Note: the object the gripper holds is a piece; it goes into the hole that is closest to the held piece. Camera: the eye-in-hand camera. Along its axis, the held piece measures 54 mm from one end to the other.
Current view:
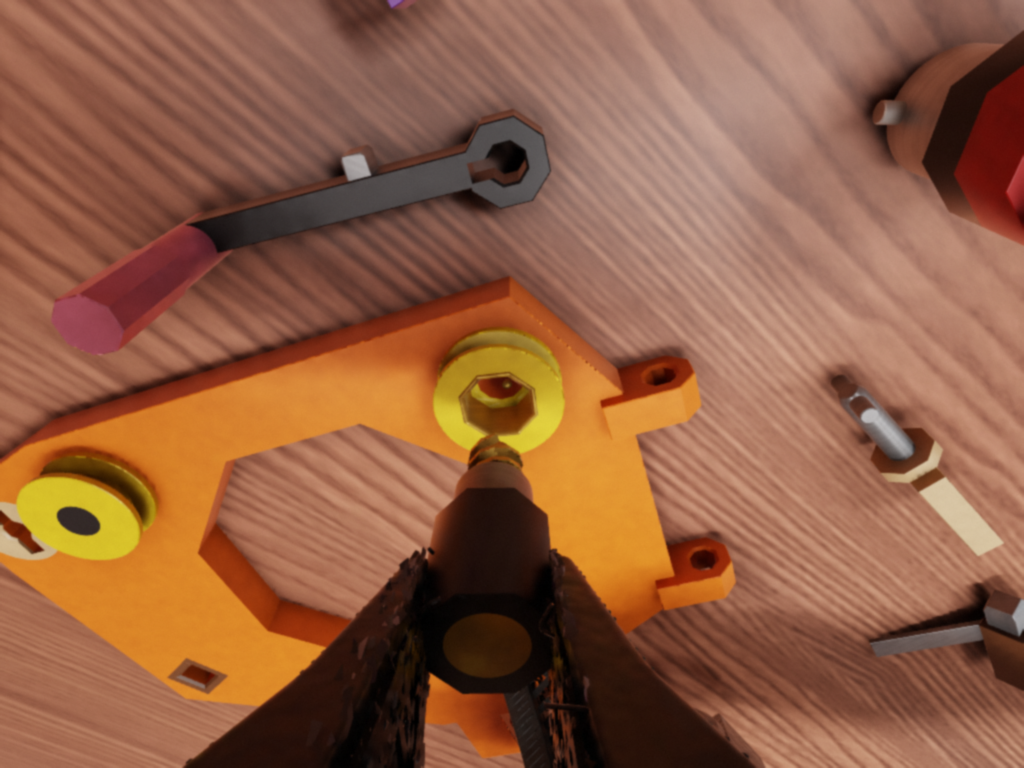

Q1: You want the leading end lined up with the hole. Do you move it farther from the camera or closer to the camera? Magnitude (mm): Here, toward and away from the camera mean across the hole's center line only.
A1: Closer, 0.3 mm
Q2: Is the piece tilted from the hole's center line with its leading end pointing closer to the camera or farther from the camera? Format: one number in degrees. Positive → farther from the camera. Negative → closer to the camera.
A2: 7.9
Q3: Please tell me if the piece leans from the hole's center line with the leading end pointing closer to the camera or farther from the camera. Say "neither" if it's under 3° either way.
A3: Farther
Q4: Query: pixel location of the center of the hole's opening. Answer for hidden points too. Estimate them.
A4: (498, 406)
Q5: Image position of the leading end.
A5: (495, 455)
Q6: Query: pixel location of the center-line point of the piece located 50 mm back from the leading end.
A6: (488, 627)
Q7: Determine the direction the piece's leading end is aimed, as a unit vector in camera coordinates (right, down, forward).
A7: [0.00, -0.41, 0.91]
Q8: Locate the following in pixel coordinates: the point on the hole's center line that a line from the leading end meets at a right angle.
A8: (496, 454)
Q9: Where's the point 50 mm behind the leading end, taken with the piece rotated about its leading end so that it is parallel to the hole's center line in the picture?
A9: (487, 657)
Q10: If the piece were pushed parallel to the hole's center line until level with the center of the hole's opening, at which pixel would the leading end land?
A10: (497, 407)
